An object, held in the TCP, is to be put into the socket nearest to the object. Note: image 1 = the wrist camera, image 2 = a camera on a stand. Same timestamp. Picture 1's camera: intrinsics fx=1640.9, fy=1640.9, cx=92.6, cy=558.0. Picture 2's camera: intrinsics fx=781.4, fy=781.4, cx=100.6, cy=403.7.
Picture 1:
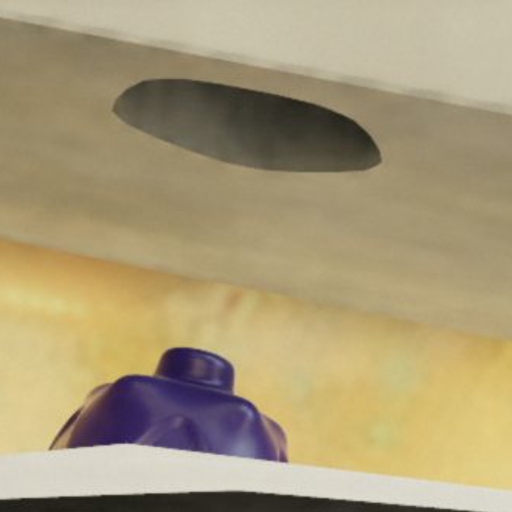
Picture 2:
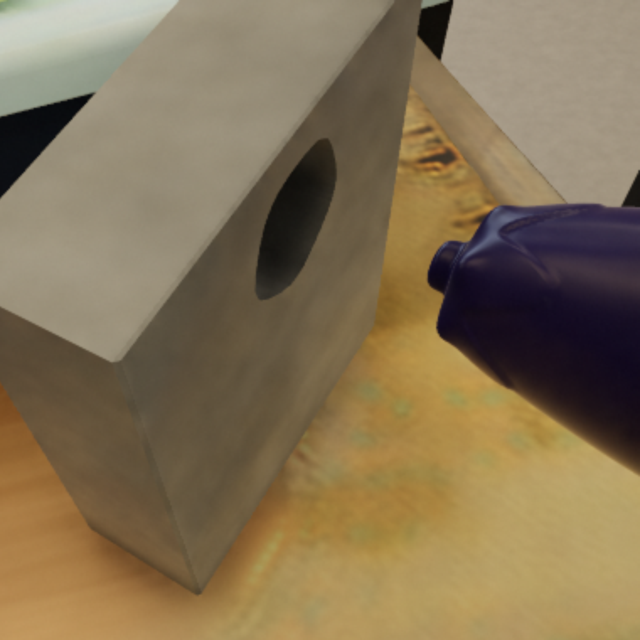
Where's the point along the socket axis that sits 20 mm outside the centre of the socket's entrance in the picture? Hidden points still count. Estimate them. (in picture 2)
[420, 267]
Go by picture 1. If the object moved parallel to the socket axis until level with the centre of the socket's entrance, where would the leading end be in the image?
[249, 124]
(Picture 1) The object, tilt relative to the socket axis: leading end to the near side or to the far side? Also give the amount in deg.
3 deg to the far side
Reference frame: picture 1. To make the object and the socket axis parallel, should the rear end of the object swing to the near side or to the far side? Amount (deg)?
3 deg to the far side
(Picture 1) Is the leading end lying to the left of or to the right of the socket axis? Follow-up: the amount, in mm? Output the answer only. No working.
0.2 mm right
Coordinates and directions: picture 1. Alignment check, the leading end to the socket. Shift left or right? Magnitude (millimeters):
0.2 mm left
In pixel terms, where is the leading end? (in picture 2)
[433, 261]
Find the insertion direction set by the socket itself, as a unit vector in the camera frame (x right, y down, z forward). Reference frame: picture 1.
[0.21, -0.98, 0.01]
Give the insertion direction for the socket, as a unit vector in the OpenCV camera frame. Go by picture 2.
[-0.79, -0.42, 0.44]
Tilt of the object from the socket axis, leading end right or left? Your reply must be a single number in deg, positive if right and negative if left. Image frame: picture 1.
1
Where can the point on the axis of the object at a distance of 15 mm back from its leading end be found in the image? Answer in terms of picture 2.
[542, 297]
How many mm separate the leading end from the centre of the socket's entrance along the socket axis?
21.5 mm
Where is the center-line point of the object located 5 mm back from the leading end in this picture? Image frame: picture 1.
[188, 404]
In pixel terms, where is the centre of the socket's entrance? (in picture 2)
[297, 223]
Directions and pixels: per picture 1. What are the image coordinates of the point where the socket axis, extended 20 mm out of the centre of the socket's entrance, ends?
[201, 338]
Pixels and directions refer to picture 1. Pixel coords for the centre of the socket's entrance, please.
[246, 129]
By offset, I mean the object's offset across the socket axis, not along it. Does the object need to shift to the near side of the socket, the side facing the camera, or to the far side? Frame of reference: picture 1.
far
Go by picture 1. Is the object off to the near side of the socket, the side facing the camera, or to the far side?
near
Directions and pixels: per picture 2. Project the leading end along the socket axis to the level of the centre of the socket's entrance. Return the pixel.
[297, 214]
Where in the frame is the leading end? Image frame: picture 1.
[200, 351]
